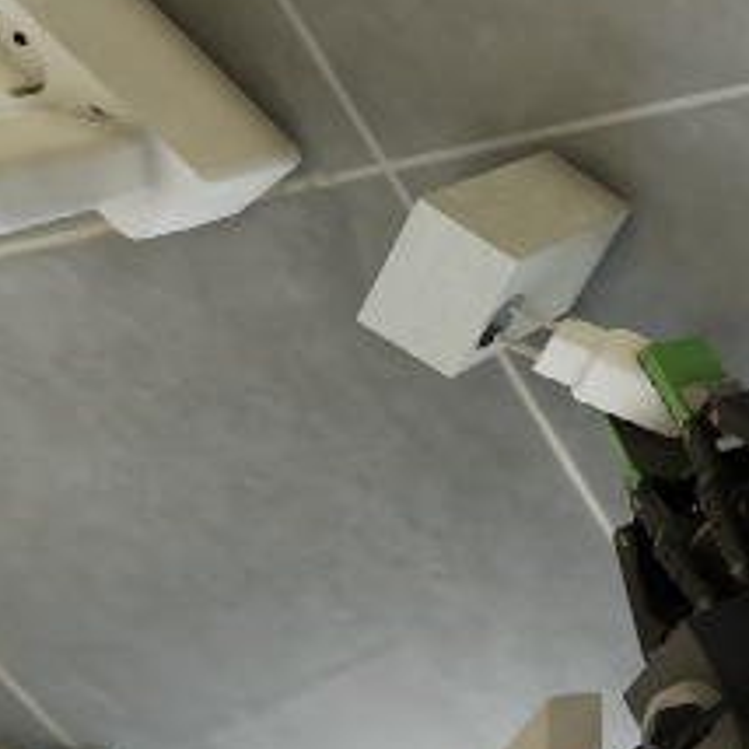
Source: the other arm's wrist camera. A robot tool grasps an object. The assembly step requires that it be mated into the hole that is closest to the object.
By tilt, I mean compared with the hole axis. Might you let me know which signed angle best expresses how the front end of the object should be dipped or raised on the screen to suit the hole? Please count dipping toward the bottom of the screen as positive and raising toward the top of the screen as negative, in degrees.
-10°
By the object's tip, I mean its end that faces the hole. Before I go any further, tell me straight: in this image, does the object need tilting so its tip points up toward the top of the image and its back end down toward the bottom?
Yes
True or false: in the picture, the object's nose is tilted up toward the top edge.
False
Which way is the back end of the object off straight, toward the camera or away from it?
Away from the camera, by 8°.
